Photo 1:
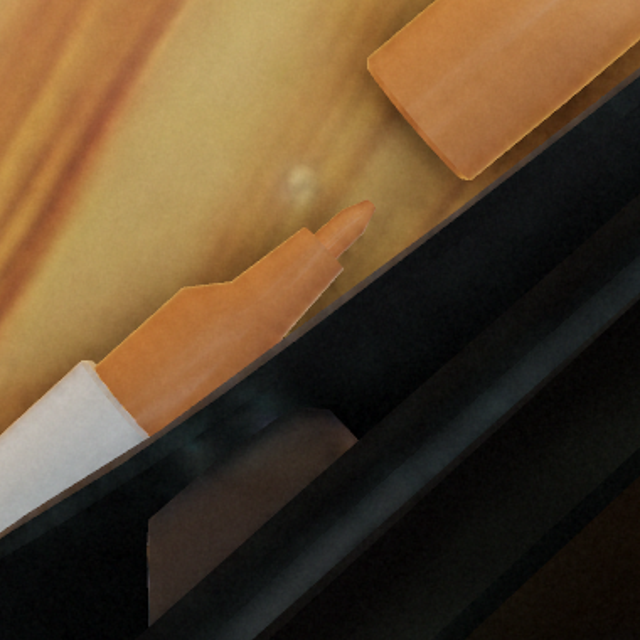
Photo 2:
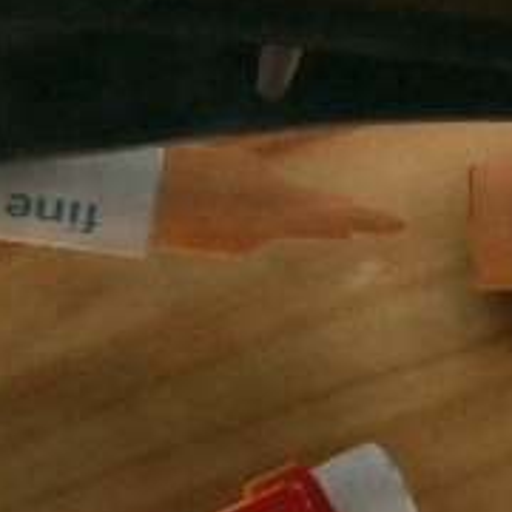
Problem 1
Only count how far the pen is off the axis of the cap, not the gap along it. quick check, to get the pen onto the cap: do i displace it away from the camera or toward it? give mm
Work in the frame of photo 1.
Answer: away from the camera, 2 mm

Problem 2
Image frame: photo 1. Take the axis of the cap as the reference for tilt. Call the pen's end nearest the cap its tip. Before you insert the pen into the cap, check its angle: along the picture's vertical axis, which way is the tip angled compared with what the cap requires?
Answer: Up

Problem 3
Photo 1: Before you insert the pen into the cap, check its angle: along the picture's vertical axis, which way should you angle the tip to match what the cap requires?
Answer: Down

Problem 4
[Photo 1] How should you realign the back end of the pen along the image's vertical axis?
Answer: Tilt it up

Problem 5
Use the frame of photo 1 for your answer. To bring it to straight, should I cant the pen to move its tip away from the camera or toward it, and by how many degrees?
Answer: Tip toward the camera, 12°

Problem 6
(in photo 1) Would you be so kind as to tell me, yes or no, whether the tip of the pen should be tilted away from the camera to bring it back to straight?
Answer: No

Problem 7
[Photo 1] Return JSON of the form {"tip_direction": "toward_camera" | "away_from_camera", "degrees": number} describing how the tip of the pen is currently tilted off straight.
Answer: {"tip_direction": "away_from_camera", "degrees": 12}

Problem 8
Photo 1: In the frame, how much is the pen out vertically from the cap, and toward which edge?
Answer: 3 mm, toward the bottom edge
